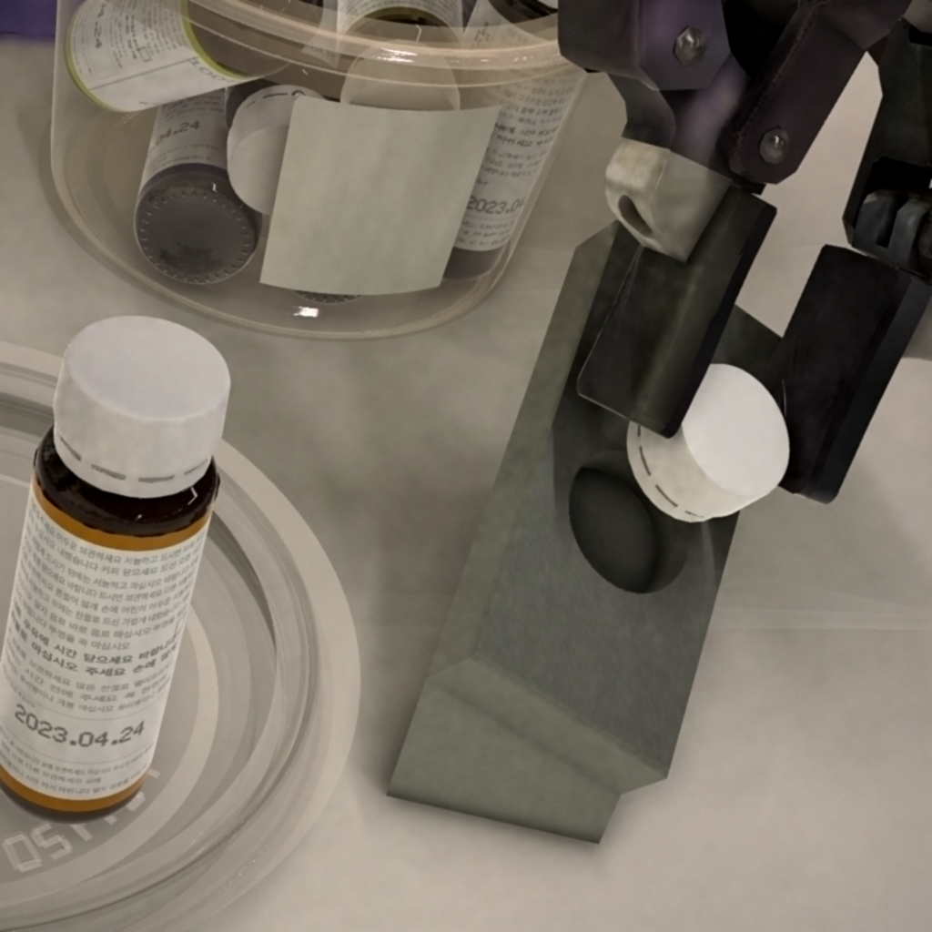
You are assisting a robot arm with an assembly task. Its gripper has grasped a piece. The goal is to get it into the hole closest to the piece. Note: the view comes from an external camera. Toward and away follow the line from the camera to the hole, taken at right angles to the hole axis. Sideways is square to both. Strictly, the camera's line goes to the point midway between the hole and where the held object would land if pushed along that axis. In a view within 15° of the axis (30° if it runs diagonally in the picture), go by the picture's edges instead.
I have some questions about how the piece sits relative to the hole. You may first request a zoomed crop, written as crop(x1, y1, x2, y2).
crop(440, 270, 870, 700)
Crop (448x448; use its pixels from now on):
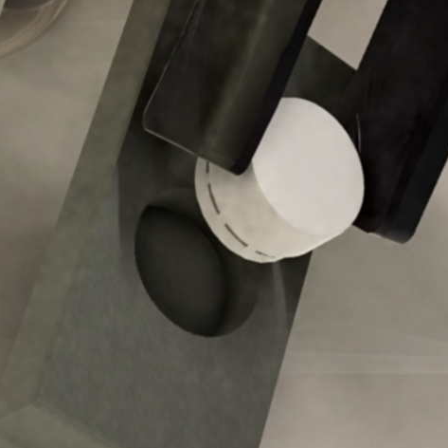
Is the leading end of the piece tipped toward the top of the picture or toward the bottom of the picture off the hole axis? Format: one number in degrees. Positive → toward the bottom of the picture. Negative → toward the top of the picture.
0
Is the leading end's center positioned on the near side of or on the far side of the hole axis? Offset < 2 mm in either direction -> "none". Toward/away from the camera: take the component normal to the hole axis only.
far side
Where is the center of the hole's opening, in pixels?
(197, 261)
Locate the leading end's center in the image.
(250, 195)
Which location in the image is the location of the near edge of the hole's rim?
(145, 289)
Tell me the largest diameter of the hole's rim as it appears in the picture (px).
156 px
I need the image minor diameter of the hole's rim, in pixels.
115 px
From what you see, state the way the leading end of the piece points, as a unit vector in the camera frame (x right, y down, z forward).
[-0.55, 0.31, 0.77]
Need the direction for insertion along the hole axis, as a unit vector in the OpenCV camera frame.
[-0.55, 0.32, 0.77]
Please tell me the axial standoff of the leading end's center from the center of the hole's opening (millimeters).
10.6 mm
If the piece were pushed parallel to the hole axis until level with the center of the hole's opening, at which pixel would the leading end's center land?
(206, 218)
